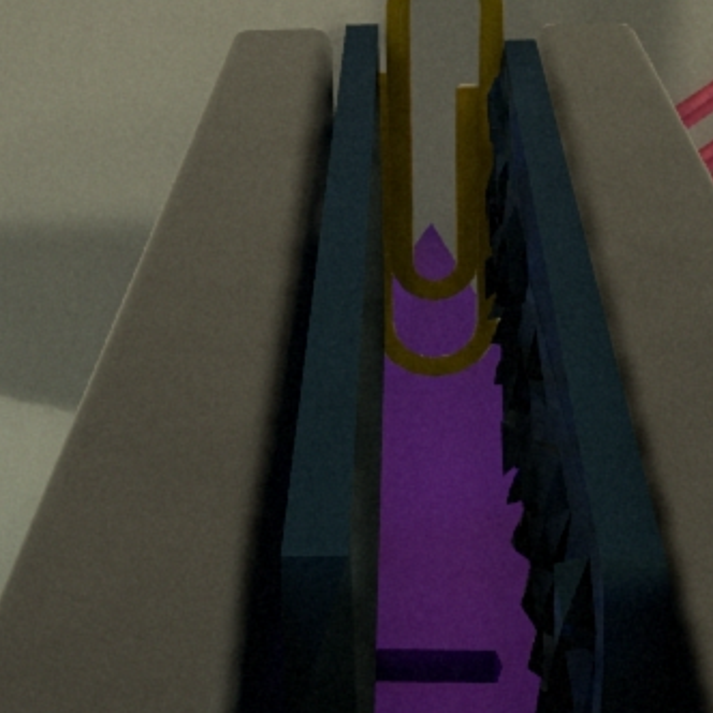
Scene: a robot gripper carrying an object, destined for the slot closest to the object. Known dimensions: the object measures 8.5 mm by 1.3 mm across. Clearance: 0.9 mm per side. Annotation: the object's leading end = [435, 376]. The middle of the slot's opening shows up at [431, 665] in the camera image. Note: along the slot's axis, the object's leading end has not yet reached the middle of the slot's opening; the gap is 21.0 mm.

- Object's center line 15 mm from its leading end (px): [433, 174]
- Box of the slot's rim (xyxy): [360, 648, 502, 682]
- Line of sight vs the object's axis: 58 deg
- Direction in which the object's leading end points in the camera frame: [0.03, 0.88, 0.48]
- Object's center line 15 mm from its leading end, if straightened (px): [435, 185]
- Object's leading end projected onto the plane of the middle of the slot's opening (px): [434, 595]
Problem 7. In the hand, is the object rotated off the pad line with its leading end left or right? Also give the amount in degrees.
0 deg
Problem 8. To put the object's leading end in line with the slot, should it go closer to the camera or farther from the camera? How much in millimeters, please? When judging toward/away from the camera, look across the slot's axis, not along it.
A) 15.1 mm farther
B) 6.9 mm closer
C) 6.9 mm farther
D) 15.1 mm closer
B
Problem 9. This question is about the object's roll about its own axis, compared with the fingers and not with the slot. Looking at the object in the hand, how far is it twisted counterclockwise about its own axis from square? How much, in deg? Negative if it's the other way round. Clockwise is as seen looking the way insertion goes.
0
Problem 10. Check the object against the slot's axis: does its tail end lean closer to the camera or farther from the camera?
Farther
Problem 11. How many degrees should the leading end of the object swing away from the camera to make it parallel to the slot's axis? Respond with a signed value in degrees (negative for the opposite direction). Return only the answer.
+6
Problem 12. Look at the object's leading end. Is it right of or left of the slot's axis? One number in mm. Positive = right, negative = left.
+0.2
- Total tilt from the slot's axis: 6 deg
